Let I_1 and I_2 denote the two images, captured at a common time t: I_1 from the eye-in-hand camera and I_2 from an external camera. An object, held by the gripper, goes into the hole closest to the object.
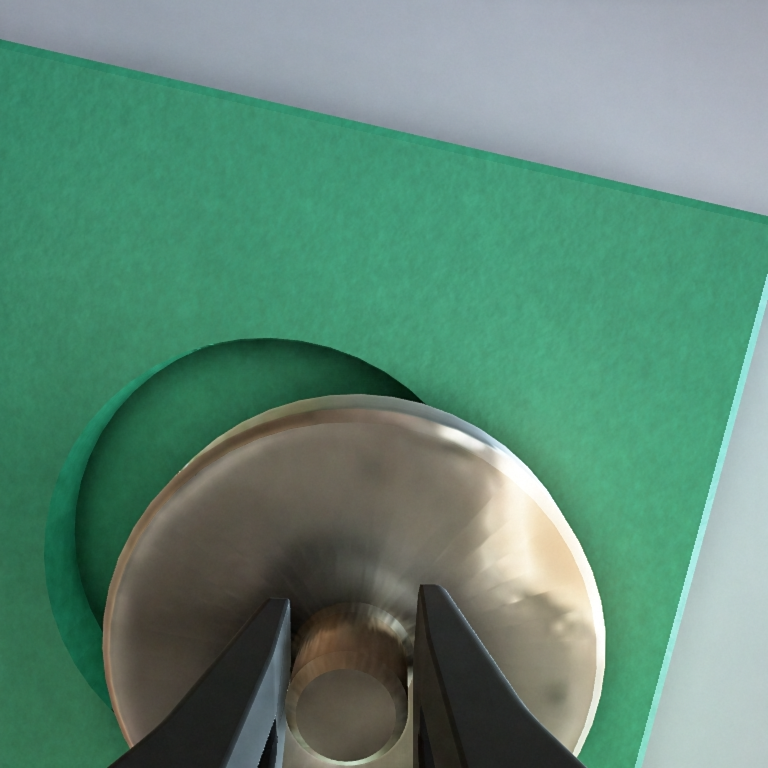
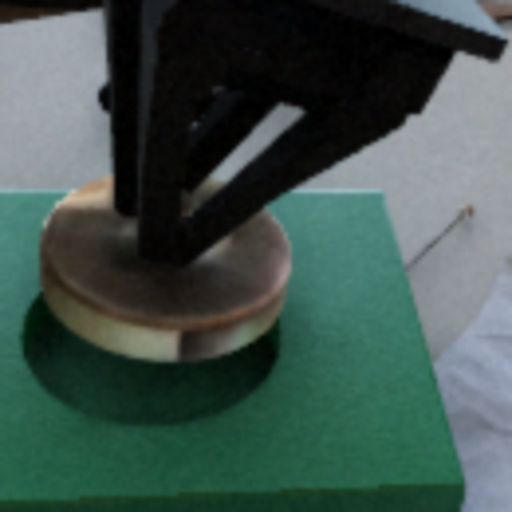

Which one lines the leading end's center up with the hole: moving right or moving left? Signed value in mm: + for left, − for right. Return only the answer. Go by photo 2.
3.0

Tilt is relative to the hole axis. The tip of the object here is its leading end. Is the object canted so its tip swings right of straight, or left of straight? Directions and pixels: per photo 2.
Left

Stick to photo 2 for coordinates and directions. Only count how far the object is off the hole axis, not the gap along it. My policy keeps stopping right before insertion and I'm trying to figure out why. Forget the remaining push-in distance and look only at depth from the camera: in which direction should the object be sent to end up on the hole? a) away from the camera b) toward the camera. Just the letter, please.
b
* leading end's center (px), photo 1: (357,616)
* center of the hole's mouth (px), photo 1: (267,561)
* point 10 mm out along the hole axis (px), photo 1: (257,583)
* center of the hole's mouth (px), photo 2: (153,330)
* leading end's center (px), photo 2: (164,278)
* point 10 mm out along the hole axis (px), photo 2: (153,303)
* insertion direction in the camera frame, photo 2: [-0.09, 0.78, 0.62]
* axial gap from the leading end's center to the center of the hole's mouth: 5.3 mm
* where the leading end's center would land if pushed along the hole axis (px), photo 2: (164,292)
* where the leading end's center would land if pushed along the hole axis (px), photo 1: (358,604)
